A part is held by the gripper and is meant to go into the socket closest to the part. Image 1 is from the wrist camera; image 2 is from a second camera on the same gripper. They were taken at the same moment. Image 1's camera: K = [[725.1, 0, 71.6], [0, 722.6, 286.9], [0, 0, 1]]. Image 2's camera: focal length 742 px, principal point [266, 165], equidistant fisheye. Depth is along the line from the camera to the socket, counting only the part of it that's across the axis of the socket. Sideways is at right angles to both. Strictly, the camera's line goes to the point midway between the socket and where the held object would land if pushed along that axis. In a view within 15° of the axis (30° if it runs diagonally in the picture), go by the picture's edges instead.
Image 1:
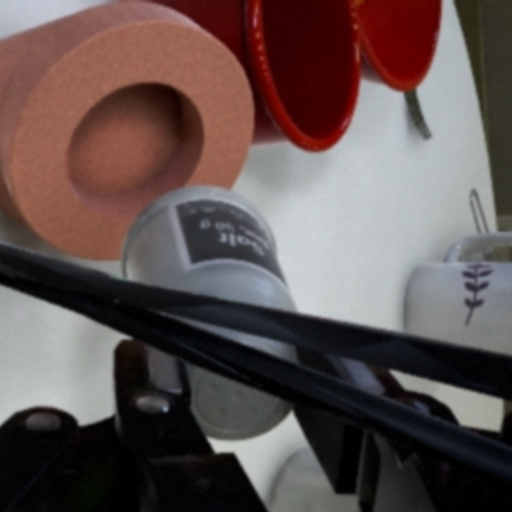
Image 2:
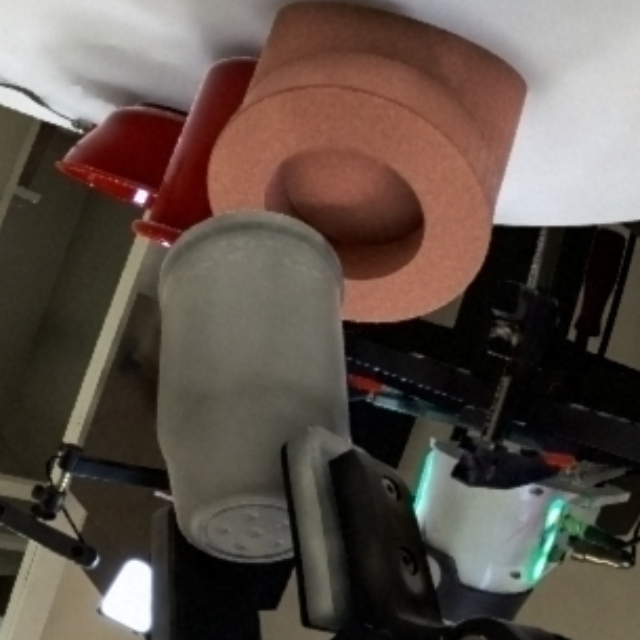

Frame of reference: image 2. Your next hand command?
Swing the part's rear end 18 degrees left and 12 degrees to the far side, pivoting on its leading end. Move the part 14 mm right and 3 mm to the far side. Then guide it straight in.
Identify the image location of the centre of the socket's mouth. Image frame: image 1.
[136, 153]
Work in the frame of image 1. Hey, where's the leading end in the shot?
[196, 255]
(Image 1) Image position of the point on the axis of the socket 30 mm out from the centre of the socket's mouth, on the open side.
[172, 197]
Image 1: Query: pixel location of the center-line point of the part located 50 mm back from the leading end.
[221, 342]
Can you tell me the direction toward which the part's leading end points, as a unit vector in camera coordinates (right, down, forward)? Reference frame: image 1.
[0.03, -0.46, 0.89]
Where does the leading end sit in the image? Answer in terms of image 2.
[251, 284]
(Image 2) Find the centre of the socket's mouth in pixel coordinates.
[342, 217]
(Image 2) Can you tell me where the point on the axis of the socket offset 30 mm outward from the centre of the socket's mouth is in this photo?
[312, 284]
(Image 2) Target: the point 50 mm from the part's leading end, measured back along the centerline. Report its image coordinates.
[253, 439]
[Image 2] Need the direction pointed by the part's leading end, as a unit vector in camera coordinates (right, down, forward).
[-0.02, -0.50, 0.87]
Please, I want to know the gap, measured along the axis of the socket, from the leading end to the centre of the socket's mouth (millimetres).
43 mm
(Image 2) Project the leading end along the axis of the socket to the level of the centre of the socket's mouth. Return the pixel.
[303, 188]
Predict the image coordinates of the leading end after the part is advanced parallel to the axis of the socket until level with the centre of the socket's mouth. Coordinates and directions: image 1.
[144, 188]
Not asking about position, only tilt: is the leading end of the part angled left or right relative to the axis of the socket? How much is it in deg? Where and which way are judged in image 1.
Right, 9 degrees
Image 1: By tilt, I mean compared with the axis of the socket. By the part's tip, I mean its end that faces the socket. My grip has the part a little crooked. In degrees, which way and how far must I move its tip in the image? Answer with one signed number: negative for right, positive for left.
9°
